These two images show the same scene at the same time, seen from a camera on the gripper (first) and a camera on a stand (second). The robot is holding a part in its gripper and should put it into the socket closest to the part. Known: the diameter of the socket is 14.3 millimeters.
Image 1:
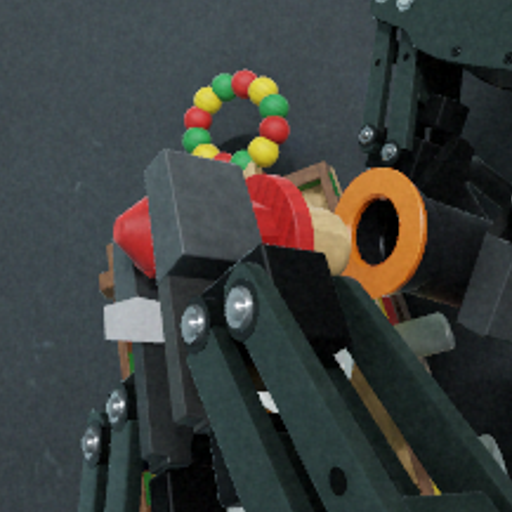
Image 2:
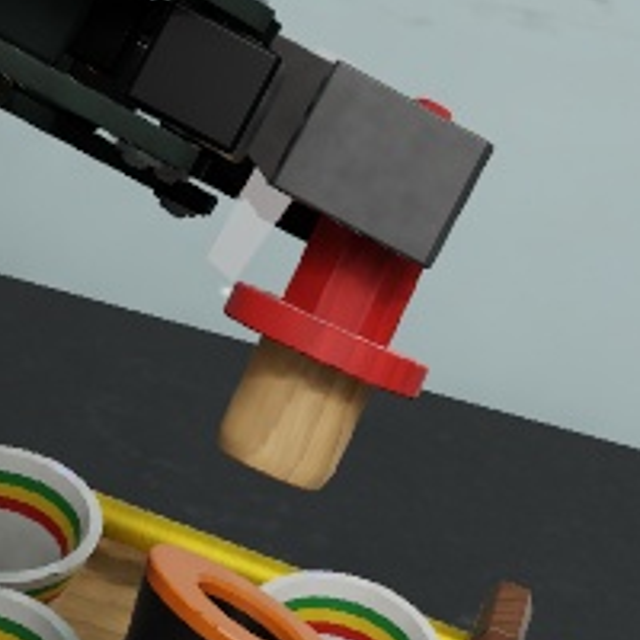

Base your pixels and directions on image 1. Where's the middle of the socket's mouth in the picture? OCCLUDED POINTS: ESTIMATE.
[372, 230]
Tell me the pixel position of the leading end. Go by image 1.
[328, 245]
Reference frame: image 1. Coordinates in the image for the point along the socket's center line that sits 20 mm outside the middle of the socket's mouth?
[297, 206]
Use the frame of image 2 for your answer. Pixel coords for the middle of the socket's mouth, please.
[252, 614]
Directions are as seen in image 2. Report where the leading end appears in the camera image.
[268, 468]
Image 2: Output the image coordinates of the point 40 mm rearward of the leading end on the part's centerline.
[415, 147]
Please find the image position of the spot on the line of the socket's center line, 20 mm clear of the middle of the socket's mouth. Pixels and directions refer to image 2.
[352, 471]
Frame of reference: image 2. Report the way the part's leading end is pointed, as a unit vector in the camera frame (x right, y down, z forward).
[-0.42, 0.91, -0.01]
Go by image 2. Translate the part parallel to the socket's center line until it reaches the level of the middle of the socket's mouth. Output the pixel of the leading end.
[192, 577]
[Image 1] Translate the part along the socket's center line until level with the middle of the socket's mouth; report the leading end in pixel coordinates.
[385, 263]
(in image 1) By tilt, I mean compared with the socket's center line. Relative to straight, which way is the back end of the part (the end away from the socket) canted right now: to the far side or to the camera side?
Camera side
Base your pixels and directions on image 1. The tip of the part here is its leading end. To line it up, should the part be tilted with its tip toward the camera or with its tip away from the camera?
Tilt it 5° with its tip toward the camera.
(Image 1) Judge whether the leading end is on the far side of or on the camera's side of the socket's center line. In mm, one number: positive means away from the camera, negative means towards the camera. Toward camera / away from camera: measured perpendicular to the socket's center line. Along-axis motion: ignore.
-6
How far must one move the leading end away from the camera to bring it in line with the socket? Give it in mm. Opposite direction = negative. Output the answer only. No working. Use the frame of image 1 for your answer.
+6
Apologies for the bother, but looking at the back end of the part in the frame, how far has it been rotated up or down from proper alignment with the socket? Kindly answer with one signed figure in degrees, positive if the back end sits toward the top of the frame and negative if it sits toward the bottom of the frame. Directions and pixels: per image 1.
-9°
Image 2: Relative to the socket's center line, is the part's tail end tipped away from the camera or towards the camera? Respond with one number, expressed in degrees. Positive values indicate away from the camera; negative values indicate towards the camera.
+1
